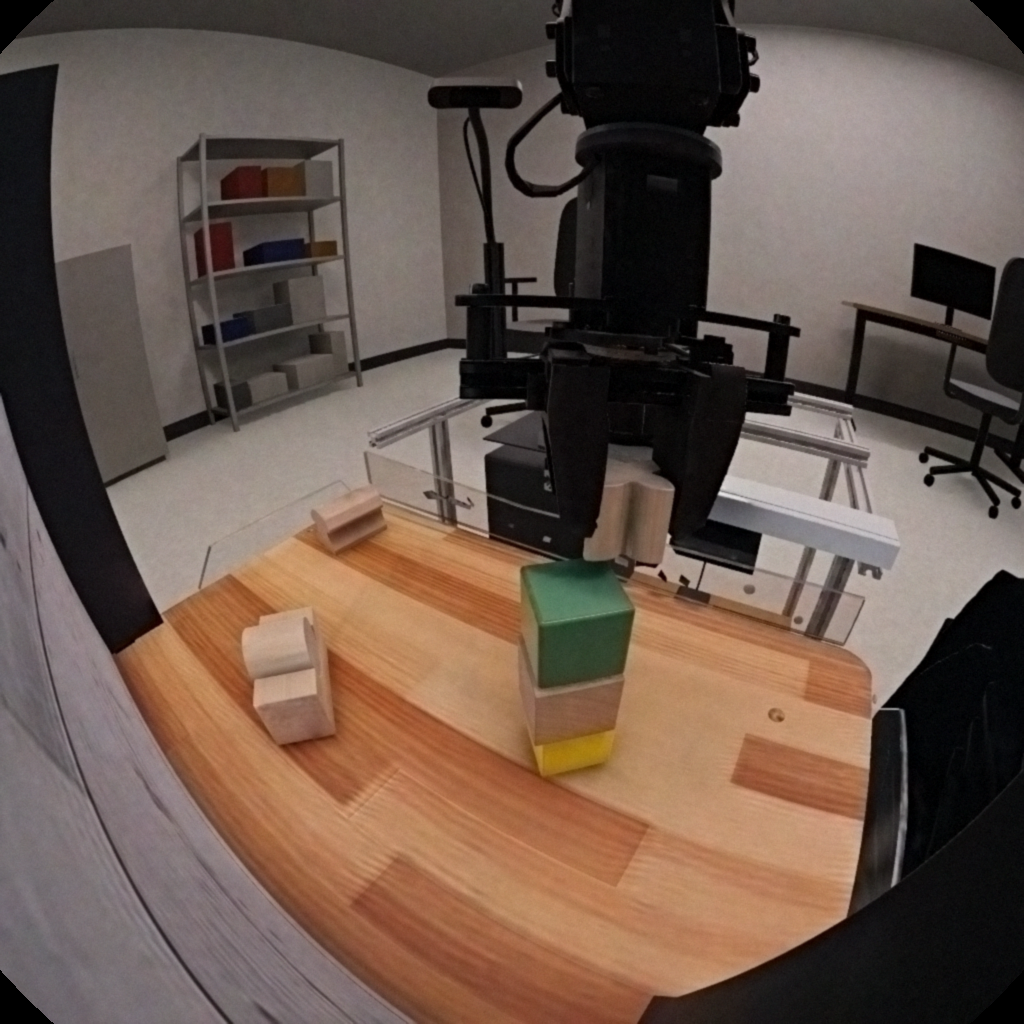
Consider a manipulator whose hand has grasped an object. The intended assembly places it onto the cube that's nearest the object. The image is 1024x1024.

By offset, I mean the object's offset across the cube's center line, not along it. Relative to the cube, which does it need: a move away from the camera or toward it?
toward
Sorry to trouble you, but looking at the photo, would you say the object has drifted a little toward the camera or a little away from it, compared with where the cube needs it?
away
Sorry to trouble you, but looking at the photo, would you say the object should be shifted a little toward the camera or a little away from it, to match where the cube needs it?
toward
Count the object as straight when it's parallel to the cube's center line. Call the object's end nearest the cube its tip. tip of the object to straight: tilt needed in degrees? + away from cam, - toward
+3°
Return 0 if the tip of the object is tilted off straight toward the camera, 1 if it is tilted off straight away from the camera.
0
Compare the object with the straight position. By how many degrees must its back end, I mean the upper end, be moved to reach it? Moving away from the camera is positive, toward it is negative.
-3°
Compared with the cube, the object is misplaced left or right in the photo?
Right
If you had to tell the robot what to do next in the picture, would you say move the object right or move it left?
I'd say move it left.
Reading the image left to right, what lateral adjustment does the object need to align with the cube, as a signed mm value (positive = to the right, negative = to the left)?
-12.9 mm
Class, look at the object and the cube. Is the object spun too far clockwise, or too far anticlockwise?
clockwise
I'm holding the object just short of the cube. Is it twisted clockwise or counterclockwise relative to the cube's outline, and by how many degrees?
Clockwise, 16 degrees.
